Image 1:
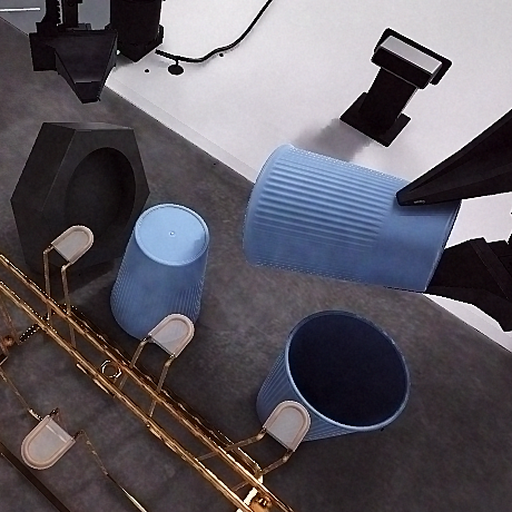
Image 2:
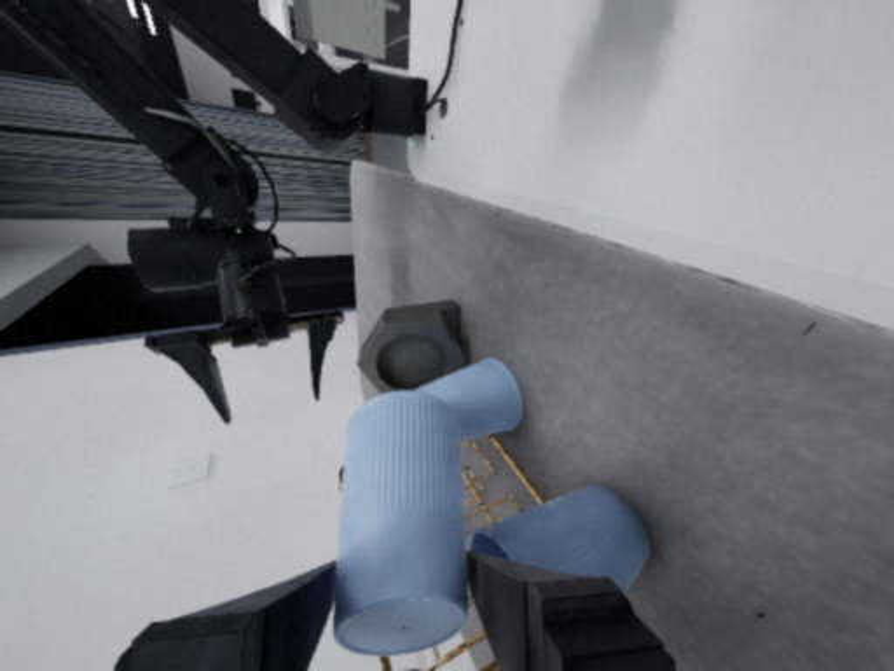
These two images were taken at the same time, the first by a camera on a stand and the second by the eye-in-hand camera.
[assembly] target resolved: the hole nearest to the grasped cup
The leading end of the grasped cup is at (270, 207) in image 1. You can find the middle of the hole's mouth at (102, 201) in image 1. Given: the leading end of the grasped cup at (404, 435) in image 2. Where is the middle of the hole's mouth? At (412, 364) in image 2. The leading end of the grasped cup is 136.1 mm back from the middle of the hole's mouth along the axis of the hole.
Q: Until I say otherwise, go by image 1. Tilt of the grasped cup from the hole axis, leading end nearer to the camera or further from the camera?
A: nearer
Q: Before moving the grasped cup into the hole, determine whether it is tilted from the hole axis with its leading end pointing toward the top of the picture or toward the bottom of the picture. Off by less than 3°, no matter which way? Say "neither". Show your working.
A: Leading end at (270, 207)
50 mm back along its center line: (343, 223)
If it were straight, that would be at (341, 225)
The difference has a component of 2.7 px toward the top of the picture
At about 1.64 px/mm, that's 2.7 / 1.64 = 1.6 mm
Its rear end leans asin(1.6 / 50) = 2° that way, so its leading end points toward the bottom of the picture
Answer: neither
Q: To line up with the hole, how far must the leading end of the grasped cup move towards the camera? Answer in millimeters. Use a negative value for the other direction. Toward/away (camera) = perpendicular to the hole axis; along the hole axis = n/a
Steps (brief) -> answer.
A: Image 1: leading end at (270, 207), hole at (102, 201)
Image 2: leading end at (404, 435), hole at (412, 364)
Let g be the gap along the axis, d the offset away from image 1's camera, and s the offset downward in image 1
s ≈ -30.1 mm
In image 1 it looks 113.3 mm out along the axis: 0.75 g + 0.66 d + 0.03 s = 113.3
In image 2 it looks 51.8 mm out along the axis: 0.59 g - 0.55 d + 0.6 s = 51.8
Solving: g = 135.8 mm, d = 18.7 mm
Answer: +18.7
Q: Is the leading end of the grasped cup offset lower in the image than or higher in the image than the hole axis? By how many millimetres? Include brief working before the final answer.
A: Leading end at (270, 207), hole at (102, 201)
Gap along the axis ≈ 136.1 mm
Pushed straight in, it lands at (125, 169)
Its miss has a component of 36.7 px toward the top of the picture
Scale that way ≈ 1.22 px/mm
Offset = 36.7 / 1.22 = 30.1 mm
Answer: 30.1 mm higher
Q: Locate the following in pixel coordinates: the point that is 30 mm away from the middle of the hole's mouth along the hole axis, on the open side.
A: (129, 209)
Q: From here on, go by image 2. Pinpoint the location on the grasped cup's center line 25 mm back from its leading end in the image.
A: (404, 463)
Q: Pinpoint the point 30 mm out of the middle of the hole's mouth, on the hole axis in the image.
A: (412, 380)
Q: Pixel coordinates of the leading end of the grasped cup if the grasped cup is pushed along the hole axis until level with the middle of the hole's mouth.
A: (406, 340)
